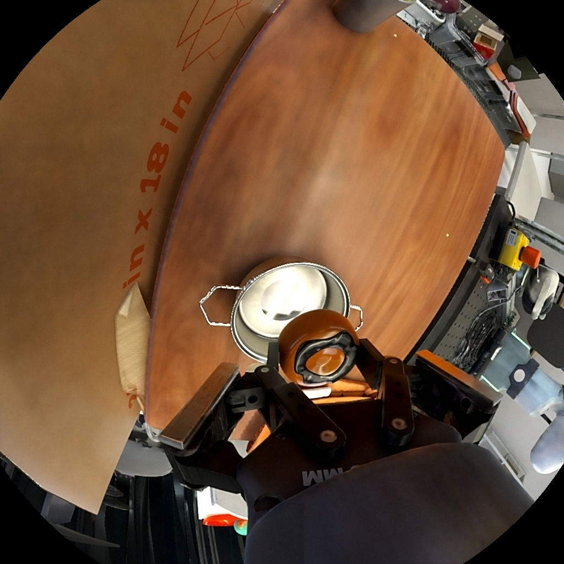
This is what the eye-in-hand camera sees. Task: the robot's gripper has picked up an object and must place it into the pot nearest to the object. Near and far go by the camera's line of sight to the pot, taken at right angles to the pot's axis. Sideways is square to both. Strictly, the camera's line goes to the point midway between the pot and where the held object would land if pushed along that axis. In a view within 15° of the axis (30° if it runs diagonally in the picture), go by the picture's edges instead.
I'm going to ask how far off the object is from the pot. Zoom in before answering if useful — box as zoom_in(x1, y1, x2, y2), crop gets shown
zoom_in(210, 230, 430, 450)
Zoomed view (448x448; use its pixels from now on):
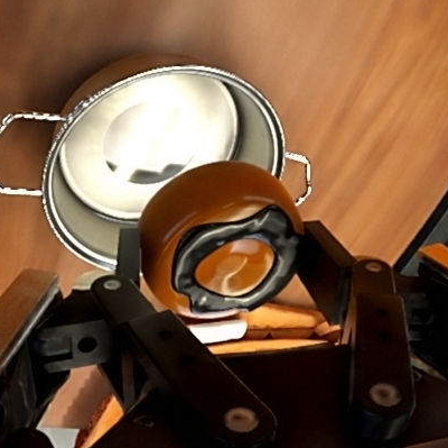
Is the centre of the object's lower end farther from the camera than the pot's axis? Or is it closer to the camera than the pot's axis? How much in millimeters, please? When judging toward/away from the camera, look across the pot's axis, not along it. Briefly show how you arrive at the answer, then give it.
Leading end at (211, 223), pot at (170, 185)
Gap along the axis ≈ 15.7 mm
Pushed straight in, it lands at (198, 199)
Its miss has a component of 24.3 px farther from the camera
Scale that way ≈ 1.9 px/mm
Offset = 24.3 / 1.9 = 12.8 mm
Final answer: 12.8 mm farther
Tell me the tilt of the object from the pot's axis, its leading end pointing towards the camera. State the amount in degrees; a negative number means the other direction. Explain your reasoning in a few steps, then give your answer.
Leading end at (211, 223)
20 mm back along its center line: (227, 258)
If it were straight, that would be at (229, 260)
The difference has a component of 2.1 px closer to the camera
At about 1.8 px/mm, that's 2.1 / 1.8 = 1.2 mm
Its rear end leans asin(1.2 / 20) = 3° that way, so its leading end points farther from the camera
Final answer: -3
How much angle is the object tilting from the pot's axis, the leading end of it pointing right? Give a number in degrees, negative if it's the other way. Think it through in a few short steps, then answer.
Leading end at (211, 223)
20 mm back along its center line: (227, 258)
If it were straight, that would be at (229, 260)
The difference has a component of 1.1 px left
At about 2.9 px/mm, that's 1.1 / 2.9 = 0.4 mm
Its rear end leans asin(0.4 / 20) = 1° that way, so its leading end points right
Final answer: 1
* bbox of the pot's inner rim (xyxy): [45, 69, 281, 272]
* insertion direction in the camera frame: [-0.22, -0.44, 0.87]
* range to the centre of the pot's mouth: 18.3 cm
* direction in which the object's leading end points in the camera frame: [-0.18, -0.40, 0.90]
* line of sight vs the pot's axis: 40 degrees
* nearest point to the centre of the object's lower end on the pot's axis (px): (181, 210)
